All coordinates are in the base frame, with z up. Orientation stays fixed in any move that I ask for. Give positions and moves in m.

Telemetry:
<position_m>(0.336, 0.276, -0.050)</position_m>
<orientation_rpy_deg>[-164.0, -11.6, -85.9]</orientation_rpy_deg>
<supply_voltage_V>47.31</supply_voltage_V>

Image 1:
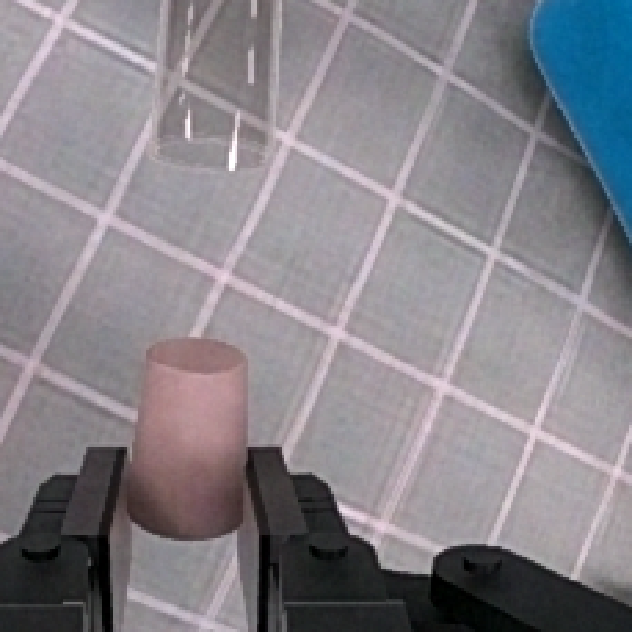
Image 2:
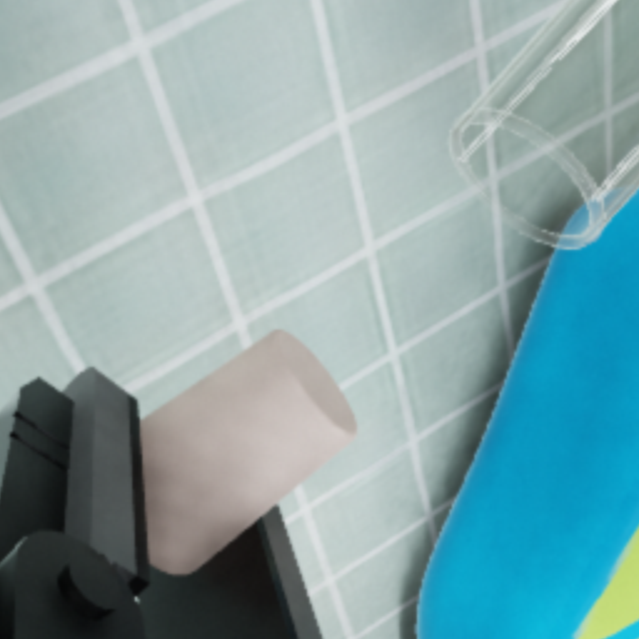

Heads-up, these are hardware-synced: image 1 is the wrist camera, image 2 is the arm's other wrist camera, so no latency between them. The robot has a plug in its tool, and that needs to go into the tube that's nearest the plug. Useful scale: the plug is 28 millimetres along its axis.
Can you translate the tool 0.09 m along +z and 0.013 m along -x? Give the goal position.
(0.323, 0.276, 0.040)
